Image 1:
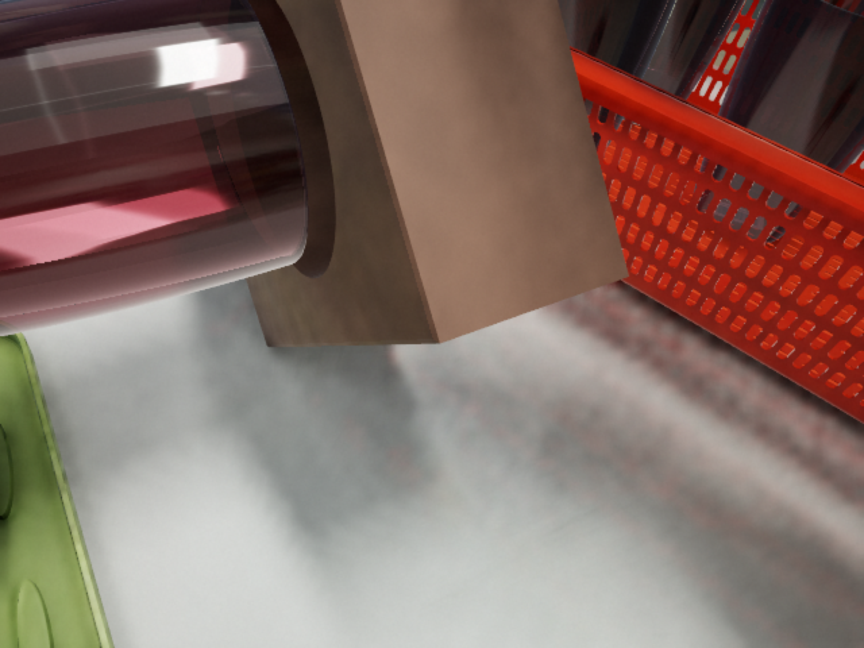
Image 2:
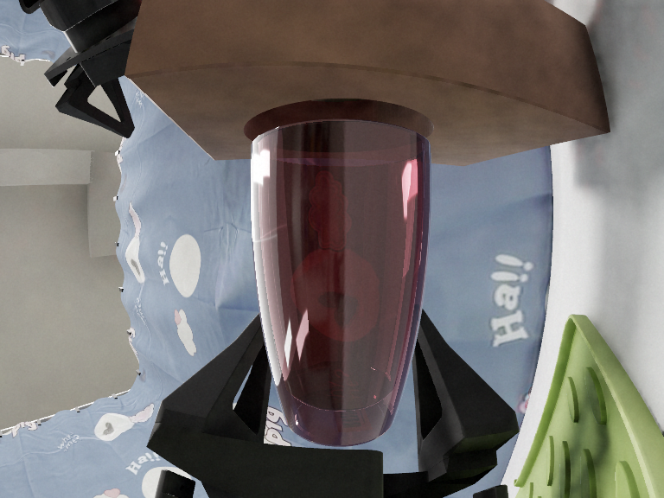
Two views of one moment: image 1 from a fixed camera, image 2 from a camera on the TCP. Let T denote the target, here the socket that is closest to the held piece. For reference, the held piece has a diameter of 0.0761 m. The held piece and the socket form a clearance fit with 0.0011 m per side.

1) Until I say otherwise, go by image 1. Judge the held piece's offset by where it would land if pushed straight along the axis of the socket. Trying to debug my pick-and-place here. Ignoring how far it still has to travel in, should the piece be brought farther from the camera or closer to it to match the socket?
Closer

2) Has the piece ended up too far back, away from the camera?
Yes

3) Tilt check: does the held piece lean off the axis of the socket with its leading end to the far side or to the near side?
Far side

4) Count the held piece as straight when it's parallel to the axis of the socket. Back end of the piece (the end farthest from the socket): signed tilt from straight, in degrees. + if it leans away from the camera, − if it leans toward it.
-2°

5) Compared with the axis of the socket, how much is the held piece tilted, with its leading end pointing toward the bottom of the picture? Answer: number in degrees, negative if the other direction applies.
-2

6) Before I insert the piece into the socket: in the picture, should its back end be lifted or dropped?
Lifted

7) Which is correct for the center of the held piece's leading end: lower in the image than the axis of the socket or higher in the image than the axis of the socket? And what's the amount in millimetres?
Higher, 4.0 mm

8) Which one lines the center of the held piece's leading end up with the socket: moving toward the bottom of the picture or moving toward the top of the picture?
Down
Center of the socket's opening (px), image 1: (276, 140)
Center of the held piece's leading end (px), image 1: (248, 129)
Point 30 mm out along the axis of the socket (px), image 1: (163, 160)
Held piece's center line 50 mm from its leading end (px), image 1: (47, 170)
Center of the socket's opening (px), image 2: (338, 133)
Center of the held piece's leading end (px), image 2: (340, 149)
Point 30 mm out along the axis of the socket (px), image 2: (339, 203)
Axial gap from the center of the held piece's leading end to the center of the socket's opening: 6.1 mm
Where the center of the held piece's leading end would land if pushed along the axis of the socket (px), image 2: (340, 135)
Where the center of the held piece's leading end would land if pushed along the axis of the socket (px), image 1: (269, 125)
